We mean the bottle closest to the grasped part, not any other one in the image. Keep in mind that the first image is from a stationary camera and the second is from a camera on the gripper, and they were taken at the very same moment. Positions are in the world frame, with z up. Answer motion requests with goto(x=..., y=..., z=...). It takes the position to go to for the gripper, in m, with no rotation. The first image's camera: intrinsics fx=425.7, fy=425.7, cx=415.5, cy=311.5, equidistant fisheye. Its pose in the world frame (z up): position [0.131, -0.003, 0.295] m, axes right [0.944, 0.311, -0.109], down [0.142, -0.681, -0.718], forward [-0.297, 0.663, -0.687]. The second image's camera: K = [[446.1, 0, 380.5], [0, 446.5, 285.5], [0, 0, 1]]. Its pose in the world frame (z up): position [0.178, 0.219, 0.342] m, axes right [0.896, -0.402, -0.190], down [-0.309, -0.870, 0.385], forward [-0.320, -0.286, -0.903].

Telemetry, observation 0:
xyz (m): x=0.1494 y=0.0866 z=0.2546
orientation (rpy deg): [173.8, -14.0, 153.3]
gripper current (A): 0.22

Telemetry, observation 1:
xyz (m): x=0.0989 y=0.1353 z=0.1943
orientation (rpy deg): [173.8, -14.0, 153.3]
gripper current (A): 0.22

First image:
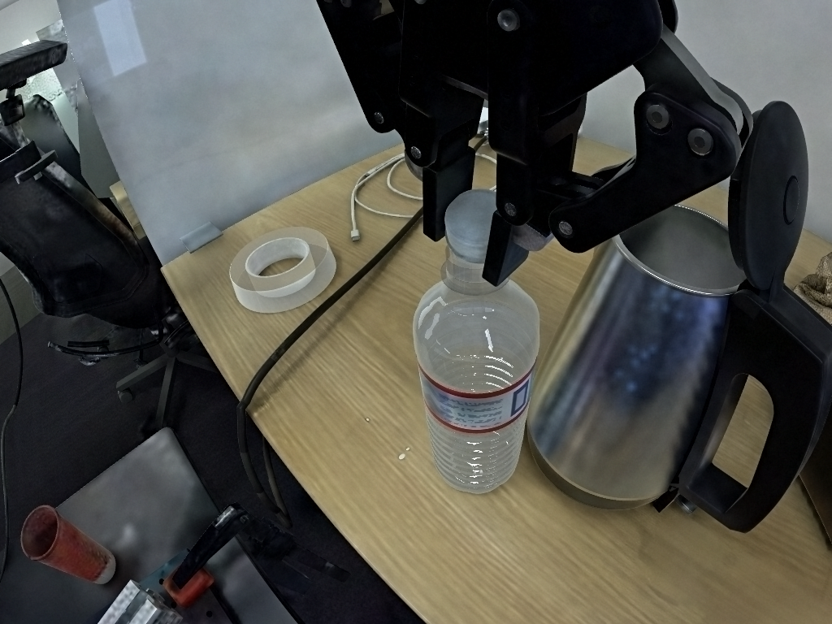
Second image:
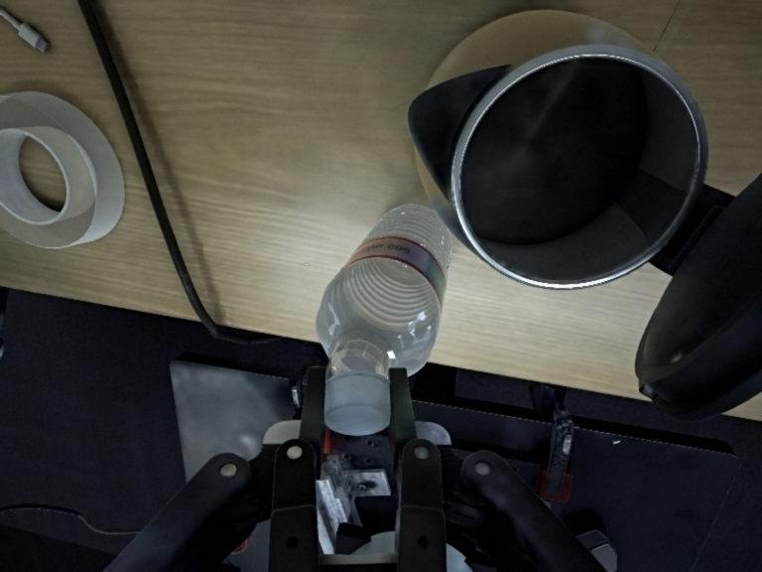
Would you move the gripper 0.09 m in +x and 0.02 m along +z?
goto(x=0.1889, y=0.1353, z=0.2143)
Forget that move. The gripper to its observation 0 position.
goto(x=0.1494, y=0.0866, z=0.2546)
